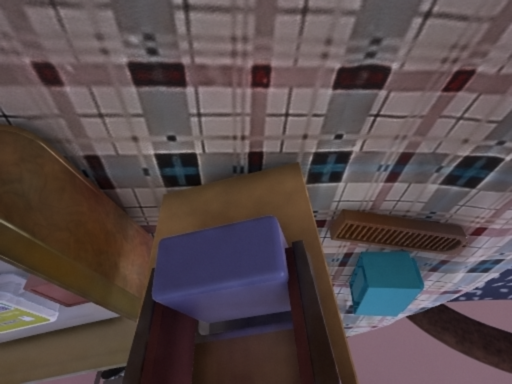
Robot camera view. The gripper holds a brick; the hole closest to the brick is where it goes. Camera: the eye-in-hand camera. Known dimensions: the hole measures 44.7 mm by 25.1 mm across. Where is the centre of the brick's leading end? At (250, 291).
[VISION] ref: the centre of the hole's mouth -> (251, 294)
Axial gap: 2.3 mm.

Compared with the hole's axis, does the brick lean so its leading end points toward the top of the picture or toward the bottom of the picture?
up
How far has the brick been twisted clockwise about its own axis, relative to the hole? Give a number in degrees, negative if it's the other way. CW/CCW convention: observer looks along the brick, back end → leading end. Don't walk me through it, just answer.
0.5
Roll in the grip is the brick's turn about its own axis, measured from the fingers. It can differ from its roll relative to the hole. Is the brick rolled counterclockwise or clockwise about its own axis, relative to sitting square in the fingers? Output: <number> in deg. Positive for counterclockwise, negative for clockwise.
0.5
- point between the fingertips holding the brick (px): (235, 273)
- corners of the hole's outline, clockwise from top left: (201, 275), (299, 256), (311, 317), (197, 336)
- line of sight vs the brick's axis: 21.4°
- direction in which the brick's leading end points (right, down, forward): [0.25, 0.55, 0.80]
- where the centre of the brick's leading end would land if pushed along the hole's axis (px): (252, 293)
